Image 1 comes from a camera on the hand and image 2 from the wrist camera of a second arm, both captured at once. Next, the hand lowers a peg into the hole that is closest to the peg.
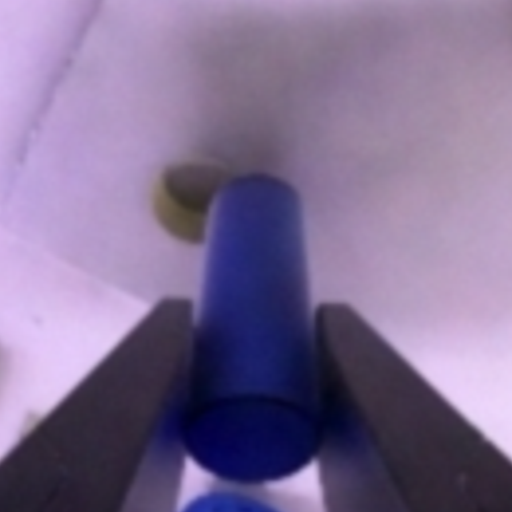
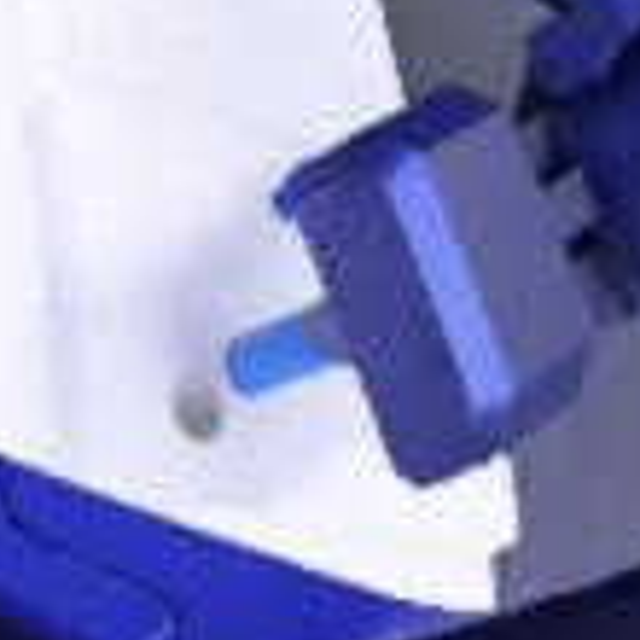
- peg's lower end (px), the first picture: (257, 214)
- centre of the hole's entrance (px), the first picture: (198, 200)
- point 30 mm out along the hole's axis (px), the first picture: (184, 279)
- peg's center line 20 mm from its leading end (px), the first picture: (255, 288)
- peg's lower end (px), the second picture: (246, 366)
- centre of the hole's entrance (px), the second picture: (197, 407)
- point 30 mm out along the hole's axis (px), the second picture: (278, 353)
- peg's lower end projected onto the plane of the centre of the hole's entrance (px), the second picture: (218, 384)
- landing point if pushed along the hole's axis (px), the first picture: (257, 191)
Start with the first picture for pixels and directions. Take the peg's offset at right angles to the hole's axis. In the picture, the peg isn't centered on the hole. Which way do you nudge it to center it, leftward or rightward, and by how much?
Leftward, 10 mm
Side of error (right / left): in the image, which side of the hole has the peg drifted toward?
Right
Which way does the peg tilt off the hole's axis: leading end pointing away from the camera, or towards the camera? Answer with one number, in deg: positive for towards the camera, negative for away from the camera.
+10
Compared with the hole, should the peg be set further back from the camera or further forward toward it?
Further back
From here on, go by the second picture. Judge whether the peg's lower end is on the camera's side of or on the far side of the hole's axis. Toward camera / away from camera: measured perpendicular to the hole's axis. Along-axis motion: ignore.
far side
